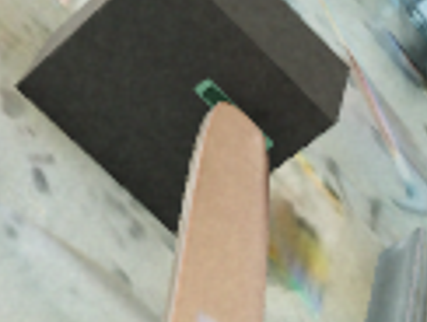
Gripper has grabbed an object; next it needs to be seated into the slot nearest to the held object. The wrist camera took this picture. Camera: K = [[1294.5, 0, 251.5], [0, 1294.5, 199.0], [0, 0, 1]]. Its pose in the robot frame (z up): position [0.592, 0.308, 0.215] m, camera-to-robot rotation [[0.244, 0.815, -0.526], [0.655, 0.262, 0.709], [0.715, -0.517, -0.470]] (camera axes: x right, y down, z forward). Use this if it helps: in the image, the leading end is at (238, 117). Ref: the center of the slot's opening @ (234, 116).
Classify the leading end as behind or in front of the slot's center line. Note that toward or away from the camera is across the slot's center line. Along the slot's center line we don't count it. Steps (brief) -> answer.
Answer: Leading end at (238, 117), slot at (234, 116)
Gap along the axis ≈ 6.6 mm
Pushed straight in, it lands at (243, 105)
Its miss has a component of 14.1 px toward the viewer
Scale that way ≈ 3.39 px/mm
Offset = 14.1 / 3.39 = 4.2 mm
Final answer: in front
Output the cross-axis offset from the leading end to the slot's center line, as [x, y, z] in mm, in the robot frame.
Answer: [0.6, 0.9, -4.2]
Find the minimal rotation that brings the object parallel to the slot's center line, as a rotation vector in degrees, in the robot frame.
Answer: [5, 7, -2]
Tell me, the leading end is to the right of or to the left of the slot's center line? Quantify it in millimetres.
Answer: right, 1.0 mm
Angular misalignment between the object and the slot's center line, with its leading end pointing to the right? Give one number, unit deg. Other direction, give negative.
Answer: -6
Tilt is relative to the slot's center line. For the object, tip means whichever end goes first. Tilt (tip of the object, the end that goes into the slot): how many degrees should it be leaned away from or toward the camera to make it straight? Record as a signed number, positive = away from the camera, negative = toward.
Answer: -6°
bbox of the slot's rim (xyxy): [200, 84, 268, 148]
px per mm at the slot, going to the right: 3.9
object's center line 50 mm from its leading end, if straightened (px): (198, 226)
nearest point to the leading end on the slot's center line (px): (229, 129)
